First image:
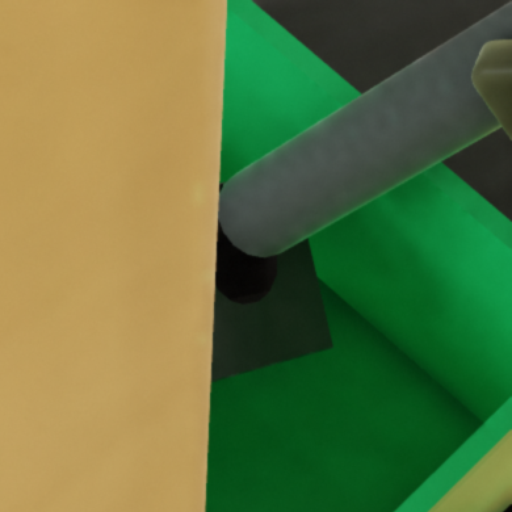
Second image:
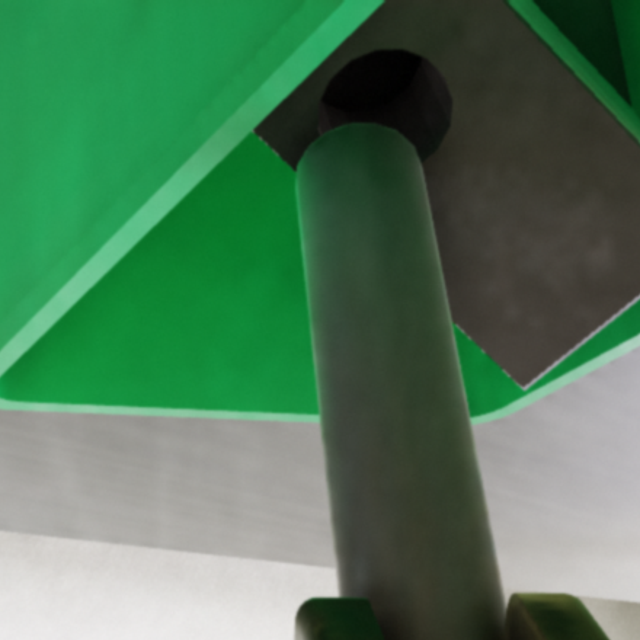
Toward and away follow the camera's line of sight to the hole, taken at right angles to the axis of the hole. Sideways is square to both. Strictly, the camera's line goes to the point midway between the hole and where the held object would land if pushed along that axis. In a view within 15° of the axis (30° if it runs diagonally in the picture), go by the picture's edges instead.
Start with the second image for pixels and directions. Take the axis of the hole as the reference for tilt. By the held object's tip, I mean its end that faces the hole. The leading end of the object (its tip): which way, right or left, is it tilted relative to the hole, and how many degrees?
Right, 6°
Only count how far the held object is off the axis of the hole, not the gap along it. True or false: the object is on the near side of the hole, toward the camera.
False
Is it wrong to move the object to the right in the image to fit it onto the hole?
No
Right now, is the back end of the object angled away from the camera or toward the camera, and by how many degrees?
Away from the camera, 13 degrees
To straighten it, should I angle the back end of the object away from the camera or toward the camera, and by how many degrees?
Toward the camera, 13 degrees
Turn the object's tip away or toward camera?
away
